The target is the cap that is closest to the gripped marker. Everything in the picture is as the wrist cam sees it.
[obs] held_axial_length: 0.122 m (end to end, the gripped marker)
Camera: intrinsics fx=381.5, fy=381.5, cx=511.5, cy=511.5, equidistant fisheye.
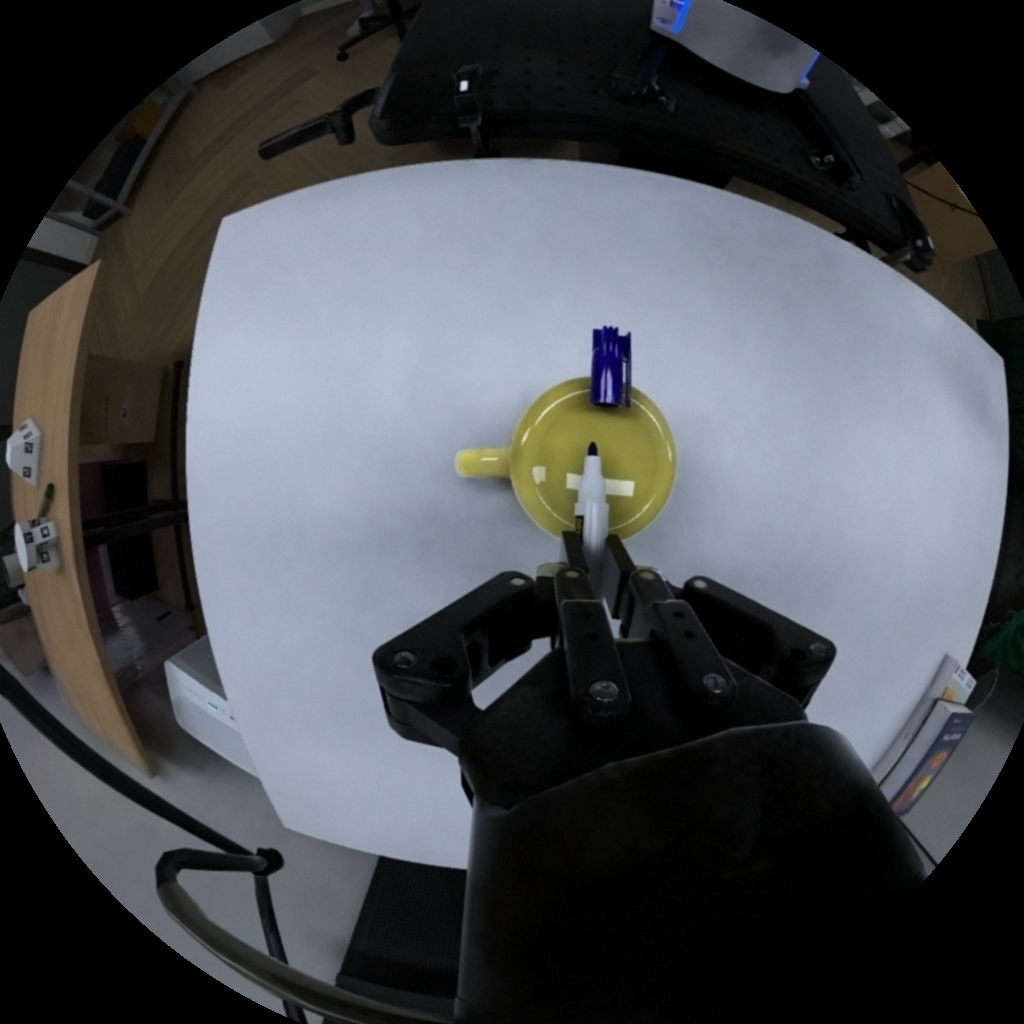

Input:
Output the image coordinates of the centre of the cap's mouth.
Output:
(605, 405)
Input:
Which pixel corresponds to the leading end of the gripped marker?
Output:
(592, 441)
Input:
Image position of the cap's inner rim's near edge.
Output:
(606, 403)
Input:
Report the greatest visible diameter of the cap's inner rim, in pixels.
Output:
28
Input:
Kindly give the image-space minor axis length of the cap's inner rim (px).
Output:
4
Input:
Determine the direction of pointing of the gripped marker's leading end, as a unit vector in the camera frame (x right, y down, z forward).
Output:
[0.04, -1.00, 0.06]
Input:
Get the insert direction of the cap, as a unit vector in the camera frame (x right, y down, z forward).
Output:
[0.06, -0.99, -0.16]
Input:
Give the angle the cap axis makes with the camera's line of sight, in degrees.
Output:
82
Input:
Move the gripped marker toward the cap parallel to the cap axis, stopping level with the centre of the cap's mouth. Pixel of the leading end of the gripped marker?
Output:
(594, 402)
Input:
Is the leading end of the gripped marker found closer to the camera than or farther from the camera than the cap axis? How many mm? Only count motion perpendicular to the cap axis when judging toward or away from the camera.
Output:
Hard to tell from this view: probably between 19.0 mm closer and 4.0 mm closer. I'd look again from closer, or from another side.
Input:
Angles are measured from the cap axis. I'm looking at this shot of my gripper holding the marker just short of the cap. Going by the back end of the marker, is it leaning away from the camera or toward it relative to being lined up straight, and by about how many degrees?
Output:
Toward the camera, 12°
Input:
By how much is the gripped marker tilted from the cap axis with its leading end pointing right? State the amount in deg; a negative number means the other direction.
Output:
-3
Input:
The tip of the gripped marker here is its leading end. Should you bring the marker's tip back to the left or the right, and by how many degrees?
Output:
The right, 3°
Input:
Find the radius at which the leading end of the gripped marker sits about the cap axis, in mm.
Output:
8.5
